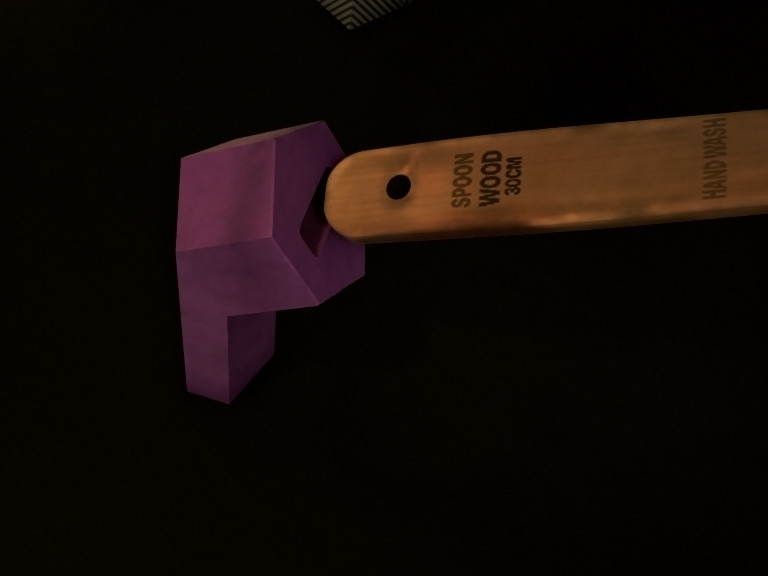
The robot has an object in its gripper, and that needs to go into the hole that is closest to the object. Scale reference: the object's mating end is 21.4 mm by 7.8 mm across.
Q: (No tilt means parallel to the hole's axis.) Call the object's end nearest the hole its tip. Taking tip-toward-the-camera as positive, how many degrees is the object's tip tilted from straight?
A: 2 degrees

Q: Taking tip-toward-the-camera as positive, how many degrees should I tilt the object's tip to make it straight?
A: -2 degrees

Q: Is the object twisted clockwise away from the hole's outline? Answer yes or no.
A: No

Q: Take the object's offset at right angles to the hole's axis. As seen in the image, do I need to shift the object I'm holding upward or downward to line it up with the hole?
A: downward

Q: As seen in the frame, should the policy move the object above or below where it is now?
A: Below

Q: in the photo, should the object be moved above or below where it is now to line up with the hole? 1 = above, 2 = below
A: 2

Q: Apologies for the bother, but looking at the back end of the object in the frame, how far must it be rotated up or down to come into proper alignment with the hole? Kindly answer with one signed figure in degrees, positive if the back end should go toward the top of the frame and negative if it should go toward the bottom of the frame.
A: +3°

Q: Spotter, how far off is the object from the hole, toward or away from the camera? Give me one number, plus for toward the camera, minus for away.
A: -2.1 mm

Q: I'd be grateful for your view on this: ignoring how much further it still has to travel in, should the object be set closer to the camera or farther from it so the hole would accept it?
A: closer

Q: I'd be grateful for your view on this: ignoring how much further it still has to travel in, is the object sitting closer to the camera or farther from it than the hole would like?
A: farther
